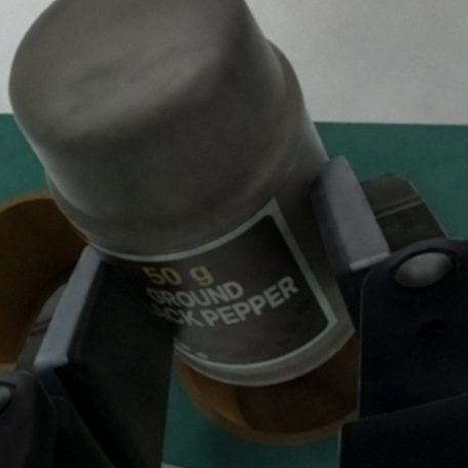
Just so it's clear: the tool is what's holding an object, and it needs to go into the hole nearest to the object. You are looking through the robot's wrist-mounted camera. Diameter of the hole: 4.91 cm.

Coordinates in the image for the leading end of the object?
(262, 280)
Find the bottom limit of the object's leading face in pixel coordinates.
(263, 387)
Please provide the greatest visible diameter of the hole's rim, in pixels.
226 px
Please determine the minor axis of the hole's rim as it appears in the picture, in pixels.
203 px
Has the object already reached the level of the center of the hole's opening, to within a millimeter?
No
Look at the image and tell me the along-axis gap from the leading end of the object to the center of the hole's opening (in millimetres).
16 mm
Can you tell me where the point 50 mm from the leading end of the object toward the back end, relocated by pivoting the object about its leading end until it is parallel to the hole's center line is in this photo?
(165, 137)
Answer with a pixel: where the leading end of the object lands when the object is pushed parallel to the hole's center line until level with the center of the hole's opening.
(281, 308)
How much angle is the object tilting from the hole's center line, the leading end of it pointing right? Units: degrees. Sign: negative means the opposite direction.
-1
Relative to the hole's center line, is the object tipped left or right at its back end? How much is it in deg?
Right, 1 deg
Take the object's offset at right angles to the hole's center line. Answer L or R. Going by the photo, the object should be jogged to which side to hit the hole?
R
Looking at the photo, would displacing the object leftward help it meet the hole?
No
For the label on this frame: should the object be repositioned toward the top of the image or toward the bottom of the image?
Bottom
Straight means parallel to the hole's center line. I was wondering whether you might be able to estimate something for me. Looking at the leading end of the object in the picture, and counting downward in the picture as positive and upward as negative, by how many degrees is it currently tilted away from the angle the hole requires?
+2°
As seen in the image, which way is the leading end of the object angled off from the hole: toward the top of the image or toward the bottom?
bottom
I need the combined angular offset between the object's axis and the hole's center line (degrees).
2 deg
